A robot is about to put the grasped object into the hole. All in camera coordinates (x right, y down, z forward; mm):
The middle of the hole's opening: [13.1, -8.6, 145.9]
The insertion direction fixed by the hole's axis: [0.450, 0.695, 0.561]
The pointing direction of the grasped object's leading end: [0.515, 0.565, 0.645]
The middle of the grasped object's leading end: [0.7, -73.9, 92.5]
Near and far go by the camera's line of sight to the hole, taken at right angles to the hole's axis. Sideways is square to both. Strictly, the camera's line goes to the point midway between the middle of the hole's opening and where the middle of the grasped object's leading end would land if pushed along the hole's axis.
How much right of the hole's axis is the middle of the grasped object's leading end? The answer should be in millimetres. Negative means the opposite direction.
27

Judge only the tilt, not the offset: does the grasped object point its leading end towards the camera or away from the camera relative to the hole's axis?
Away

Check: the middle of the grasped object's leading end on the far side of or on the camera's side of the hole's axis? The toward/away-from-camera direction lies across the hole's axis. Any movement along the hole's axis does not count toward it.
Camera's side

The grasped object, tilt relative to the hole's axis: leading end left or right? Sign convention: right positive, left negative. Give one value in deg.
5
